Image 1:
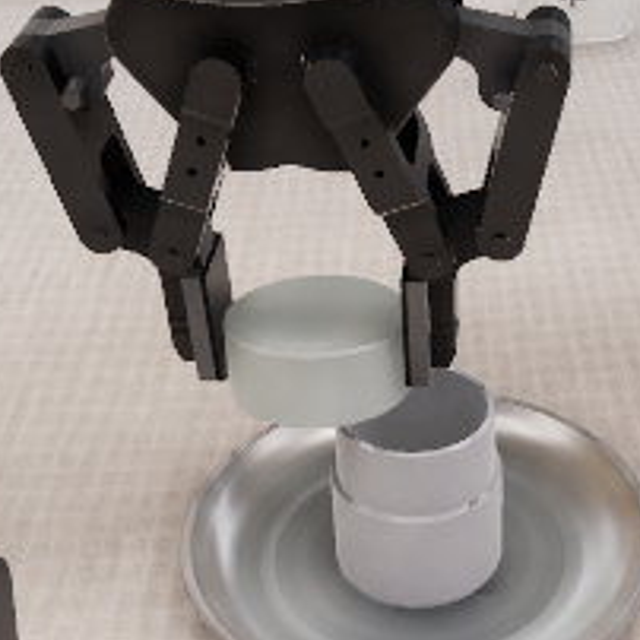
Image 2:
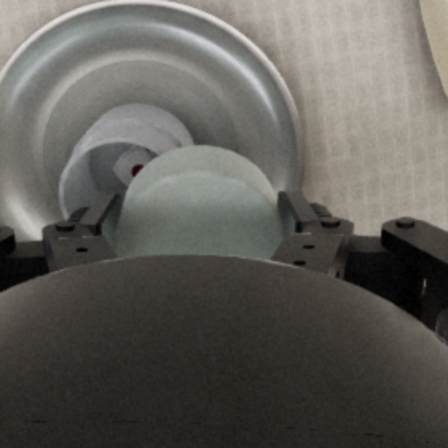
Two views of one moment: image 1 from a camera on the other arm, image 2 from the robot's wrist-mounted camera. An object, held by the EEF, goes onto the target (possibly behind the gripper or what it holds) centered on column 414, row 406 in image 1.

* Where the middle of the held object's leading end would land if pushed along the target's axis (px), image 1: (322, 394)
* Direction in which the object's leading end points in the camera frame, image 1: [0.02, 0.92, 0.40]
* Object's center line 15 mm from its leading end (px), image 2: (199, 237)
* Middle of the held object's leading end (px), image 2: (200, 215)
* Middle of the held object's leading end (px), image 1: (321, 382)

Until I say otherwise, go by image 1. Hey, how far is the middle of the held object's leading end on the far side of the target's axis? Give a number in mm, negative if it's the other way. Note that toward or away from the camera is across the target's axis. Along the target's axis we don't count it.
+9

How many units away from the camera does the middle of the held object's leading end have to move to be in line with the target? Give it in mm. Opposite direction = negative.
-9

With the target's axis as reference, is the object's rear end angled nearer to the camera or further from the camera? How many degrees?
6° further

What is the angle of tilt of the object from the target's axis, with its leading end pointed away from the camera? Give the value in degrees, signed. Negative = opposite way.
-6
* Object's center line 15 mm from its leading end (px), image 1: (318, 334)
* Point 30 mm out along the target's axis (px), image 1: (411, 315)
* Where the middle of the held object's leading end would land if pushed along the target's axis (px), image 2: (200, 211)
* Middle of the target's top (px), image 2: (122, 199)
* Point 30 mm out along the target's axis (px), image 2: (107, 233)
